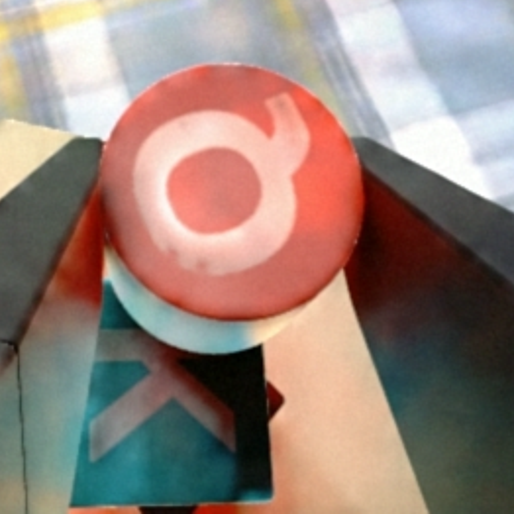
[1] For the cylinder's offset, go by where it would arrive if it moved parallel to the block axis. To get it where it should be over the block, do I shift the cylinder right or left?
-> left
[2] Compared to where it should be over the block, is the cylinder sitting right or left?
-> right
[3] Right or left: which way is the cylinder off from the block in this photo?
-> It's off to the right.
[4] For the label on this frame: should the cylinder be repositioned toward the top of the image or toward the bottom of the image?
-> Bottom
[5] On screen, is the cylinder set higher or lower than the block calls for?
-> higher
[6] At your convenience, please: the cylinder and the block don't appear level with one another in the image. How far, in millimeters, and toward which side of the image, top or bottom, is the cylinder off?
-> Toward the top, 18.8 mm
